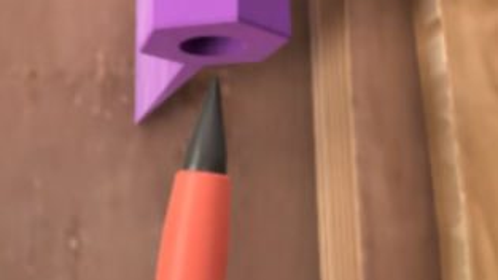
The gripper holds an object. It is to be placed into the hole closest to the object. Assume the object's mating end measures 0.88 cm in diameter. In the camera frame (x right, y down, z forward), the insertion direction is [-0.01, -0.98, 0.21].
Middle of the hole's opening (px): (212, 46)
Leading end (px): (215, 76)
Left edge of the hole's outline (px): (178, 47)
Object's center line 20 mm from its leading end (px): (198, 223)
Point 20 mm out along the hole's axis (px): (214, 187)
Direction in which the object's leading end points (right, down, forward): [0.12, -0.97, 0.22]
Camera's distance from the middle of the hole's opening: 8.8 cm
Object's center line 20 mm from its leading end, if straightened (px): (218, 224)
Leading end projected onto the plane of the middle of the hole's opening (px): (215, 41)
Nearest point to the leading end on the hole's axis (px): (212, 80)

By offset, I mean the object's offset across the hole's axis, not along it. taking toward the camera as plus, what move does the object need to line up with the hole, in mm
-2.5 mm

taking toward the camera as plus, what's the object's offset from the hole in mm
+2.5 mm

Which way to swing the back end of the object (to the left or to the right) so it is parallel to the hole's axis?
Right

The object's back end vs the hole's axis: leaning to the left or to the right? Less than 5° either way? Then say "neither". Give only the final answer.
Left

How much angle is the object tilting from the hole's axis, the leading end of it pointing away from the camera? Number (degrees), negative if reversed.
+1
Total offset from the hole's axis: 2.5 mm
